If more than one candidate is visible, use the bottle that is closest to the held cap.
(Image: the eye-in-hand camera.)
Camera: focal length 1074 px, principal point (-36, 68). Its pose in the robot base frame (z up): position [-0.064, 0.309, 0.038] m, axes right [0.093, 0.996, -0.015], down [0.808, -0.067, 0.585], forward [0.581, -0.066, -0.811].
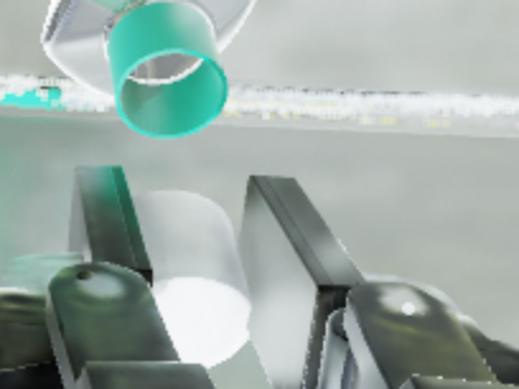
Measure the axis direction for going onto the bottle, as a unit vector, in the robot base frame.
[0.00, 0.00, -1.00]

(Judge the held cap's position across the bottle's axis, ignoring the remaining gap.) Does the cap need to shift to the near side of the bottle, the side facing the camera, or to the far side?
near

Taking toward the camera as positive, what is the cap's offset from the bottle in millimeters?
-7.8 mm

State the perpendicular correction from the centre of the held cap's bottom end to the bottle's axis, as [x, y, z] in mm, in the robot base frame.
[-8.8, 5.4, 0.0]

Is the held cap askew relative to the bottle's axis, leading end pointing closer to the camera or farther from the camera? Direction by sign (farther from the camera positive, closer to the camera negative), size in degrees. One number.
-2

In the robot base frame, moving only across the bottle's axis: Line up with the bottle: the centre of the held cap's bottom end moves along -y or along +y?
+y

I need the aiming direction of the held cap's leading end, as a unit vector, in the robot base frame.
[-0.03, -0.02, -1.00]

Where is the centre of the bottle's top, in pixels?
(171, 95)

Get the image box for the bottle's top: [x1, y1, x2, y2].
[115, 49, 228, 138]

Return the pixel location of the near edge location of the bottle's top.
(162, 50)

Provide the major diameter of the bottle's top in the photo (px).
114

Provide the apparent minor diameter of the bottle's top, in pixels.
88

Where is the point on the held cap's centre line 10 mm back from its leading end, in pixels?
(170, 287)

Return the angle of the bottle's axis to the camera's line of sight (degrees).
38

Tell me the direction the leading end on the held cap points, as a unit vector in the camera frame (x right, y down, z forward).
[-0.01, -0.61, 0.79]

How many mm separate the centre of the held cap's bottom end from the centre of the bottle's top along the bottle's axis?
27.2 mm

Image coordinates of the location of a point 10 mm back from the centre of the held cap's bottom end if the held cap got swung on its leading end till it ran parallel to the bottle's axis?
(168, 286)

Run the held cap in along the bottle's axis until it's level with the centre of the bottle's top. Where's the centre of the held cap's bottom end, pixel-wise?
(140, 135)
